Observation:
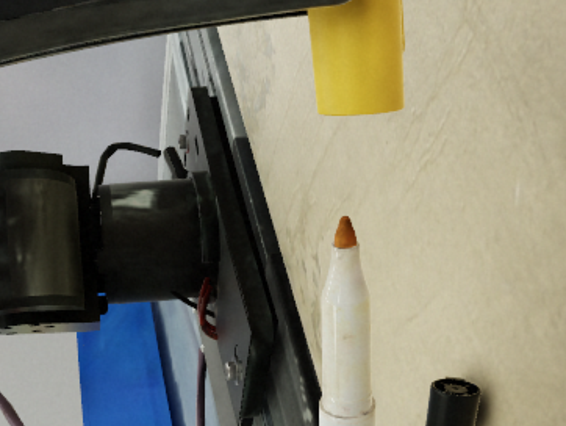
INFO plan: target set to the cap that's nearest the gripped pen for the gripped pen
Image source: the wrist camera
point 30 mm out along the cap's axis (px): (375, 331)
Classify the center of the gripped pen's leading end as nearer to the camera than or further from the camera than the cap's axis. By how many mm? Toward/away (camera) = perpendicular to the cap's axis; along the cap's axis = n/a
17.4 mm further
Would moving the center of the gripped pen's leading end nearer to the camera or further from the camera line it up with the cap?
nearer
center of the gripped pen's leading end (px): (345, 216)
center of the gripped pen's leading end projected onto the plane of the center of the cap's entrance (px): (336, 99)
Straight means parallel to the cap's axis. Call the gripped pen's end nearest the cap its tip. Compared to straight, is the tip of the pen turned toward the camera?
Yes
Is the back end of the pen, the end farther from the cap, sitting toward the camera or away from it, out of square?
Away from it
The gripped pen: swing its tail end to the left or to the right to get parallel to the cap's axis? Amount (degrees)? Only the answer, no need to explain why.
4 deg right
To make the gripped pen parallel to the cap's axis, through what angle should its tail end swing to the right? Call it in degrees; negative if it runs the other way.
4
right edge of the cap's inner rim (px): (398, 108)
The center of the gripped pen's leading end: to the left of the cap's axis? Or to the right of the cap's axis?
left
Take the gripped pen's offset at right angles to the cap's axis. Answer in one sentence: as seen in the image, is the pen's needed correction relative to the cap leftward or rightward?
Its needed correction is rightward.
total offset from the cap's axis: 17.7 mm
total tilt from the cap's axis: 6 deg
